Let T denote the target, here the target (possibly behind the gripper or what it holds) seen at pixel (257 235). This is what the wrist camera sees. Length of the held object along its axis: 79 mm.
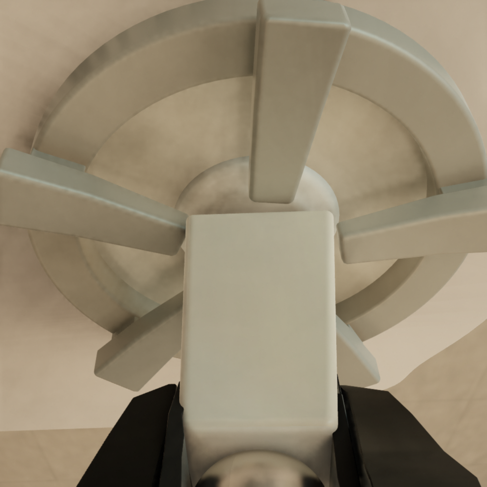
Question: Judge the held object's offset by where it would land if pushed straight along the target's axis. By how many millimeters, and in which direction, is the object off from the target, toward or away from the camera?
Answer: 4.5 mm toward the camera
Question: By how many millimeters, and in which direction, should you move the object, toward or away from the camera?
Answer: 4.5 mm away from the camera
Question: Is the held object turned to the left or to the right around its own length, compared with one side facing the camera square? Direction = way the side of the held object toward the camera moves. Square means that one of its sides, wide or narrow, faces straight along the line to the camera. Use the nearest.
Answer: left
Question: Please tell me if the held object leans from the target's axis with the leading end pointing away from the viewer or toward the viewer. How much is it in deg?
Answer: 7° away
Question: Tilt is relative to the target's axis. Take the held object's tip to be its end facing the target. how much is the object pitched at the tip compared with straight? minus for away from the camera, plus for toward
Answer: -7°
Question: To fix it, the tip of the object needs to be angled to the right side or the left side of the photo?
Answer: It needs to be angled to the left side.
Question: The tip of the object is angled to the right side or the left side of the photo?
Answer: It is angled to the right side.
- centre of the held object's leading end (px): (262, 268)
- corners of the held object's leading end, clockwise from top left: (185, 214), (333, 208), (329, 316), (200, 319)
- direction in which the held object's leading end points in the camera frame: [0.03, -0.61, 0.79]
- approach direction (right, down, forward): [-0.04, -0.70, 0.72]
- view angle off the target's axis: 44°
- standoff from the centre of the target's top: 17.3 mm
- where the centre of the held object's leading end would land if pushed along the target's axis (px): (258, 224)
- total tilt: 8°
